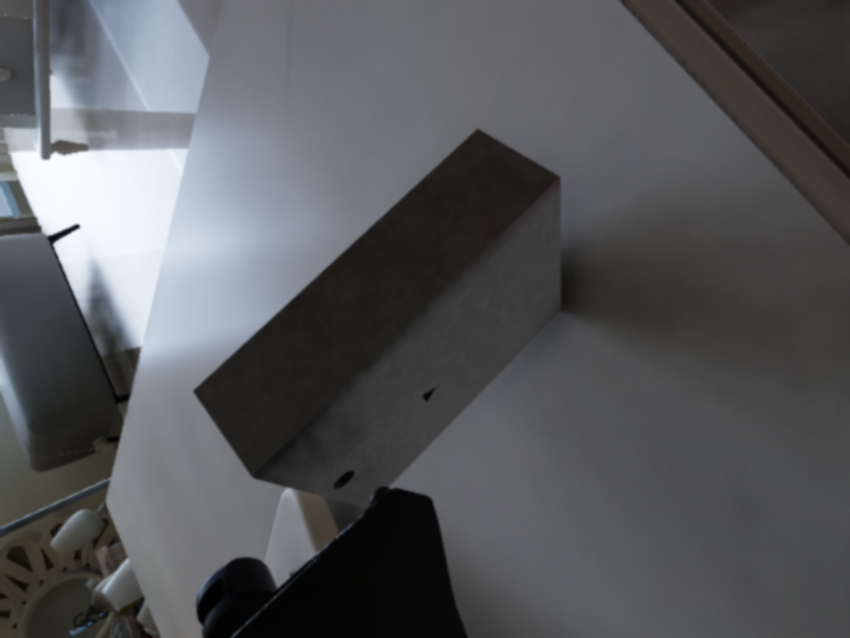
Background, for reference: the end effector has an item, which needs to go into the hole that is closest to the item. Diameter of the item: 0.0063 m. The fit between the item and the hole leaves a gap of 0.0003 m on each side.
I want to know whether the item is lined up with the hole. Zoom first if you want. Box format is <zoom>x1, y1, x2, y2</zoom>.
<zoom>290, 380, 430, 520</zoom>
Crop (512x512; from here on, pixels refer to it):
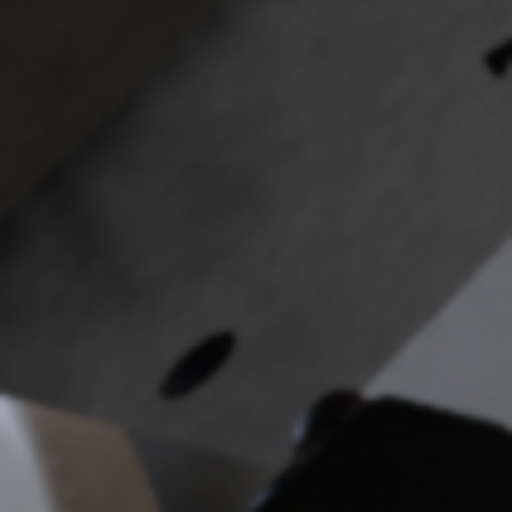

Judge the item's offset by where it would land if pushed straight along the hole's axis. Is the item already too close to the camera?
Yes

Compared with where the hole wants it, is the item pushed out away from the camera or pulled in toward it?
Pulled in

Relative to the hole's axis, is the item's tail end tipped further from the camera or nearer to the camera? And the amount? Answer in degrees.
further, 8°

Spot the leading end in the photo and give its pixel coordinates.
[314, 409]

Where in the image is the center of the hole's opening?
[198, 365]

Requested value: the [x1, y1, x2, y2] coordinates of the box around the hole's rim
[160, 331, 235, 400]

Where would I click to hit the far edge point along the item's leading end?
[318, 416]

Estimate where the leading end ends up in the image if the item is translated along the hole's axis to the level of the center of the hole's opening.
[237, 315]
